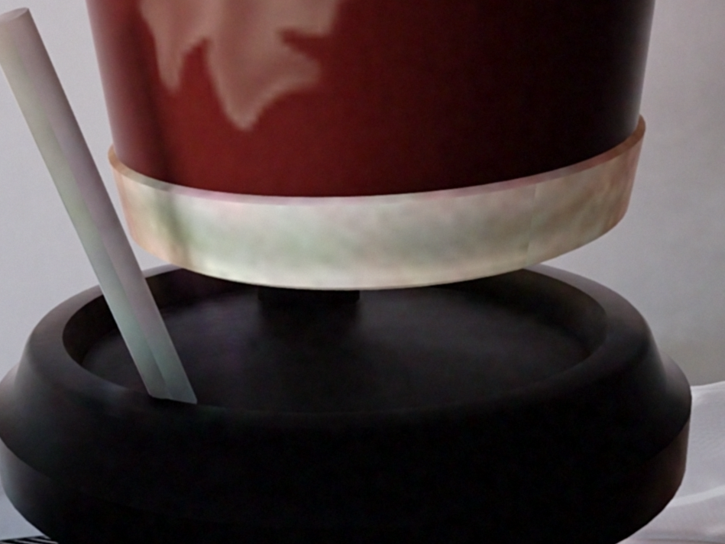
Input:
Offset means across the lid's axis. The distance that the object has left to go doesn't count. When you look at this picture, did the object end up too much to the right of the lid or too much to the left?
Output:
right
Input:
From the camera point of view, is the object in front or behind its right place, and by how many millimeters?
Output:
Behind, 1.9 mm
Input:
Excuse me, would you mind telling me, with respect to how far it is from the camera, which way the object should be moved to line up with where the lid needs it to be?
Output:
Nearer the camera
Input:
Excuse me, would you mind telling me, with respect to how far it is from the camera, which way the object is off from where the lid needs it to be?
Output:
Too far from the camera
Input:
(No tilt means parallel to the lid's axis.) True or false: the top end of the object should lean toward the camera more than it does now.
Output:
False
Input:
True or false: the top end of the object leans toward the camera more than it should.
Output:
True
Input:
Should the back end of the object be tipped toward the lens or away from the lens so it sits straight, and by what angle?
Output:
Away from the lens, 5.3°
